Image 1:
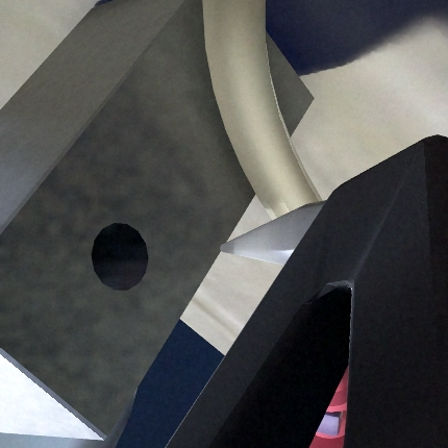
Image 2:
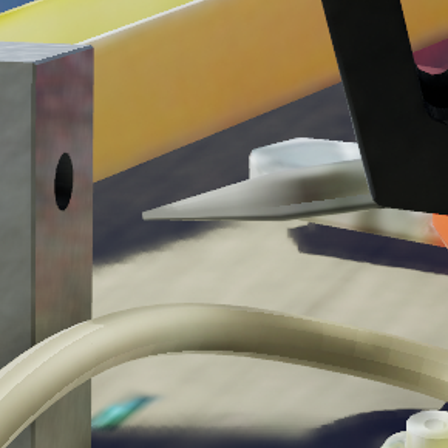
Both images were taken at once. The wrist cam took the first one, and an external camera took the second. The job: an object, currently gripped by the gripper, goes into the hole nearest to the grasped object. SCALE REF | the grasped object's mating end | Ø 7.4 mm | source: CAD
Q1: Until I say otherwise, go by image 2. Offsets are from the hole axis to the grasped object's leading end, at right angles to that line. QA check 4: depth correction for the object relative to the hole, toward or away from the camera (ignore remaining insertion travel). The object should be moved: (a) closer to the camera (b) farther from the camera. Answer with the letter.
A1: b
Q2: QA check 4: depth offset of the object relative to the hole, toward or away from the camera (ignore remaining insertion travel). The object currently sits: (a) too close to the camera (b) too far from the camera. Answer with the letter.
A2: a
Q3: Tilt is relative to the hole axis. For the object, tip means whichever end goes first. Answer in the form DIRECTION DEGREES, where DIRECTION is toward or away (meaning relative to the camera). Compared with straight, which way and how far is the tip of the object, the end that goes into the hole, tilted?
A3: toward 8
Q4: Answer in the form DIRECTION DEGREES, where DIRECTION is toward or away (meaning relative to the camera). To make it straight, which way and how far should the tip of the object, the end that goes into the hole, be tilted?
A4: away 8
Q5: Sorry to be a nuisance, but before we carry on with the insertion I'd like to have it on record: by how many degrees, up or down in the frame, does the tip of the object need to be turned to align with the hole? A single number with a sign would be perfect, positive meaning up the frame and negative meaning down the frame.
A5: +12°
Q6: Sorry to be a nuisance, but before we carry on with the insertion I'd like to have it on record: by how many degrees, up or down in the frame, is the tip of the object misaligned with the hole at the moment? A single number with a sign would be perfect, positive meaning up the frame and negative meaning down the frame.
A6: -12°
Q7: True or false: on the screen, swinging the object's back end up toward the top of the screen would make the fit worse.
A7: True
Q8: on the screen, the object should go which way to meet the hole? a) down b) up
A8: b
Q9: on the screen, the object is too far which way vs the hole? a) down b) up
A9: a
